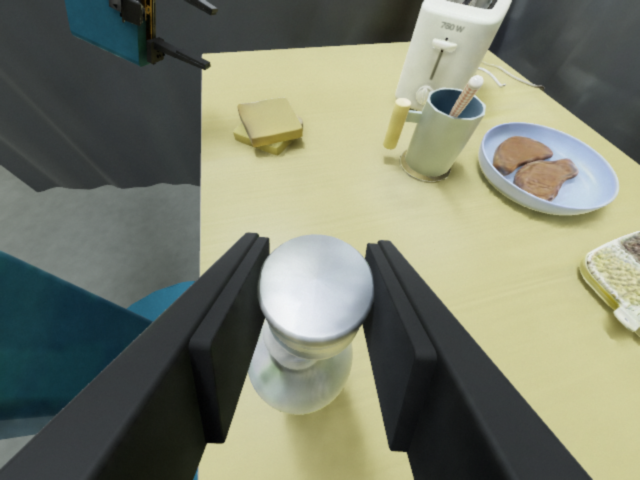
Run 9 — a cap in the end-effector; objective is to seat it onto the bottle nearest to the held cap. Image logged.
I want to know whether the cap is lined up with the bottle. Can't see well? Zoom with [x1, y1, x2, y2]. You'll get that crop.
[220, 240, 380, 400]
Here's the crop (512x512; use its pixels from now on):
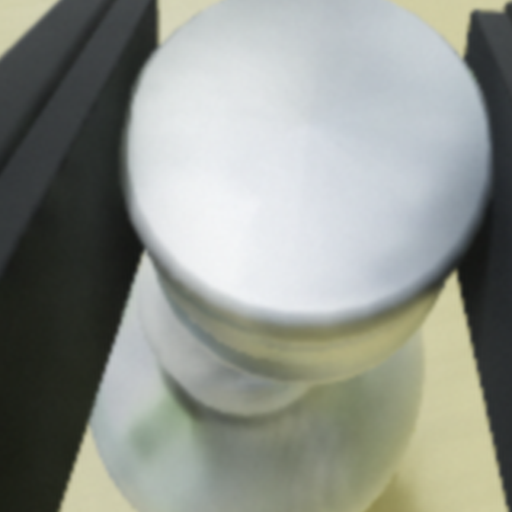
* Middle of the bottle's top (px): (243,282)
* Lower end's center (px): (302,226)
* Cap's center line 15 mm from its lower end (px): (306,164)
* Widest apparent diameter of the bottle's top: 223 px
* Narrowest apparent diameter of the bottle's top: 209 px
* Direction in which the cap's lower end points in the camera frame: [-0.04, 0.58, 0.82]

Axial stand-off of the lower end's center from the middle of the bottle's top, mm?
Unclear when looking along the axis: probably 24 to 36 mm. A side view would settle it.
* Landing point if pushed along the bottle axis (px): (297,287)
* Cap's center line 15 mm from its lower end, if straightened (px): (305,175)

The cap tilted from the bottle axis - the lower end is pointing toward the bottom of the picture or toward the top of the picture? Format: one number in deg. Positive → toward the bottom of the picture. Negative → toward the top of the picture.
+3

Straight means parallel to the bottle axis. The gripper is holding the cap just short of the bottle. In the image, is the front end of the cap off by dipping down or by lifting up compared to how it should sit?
down
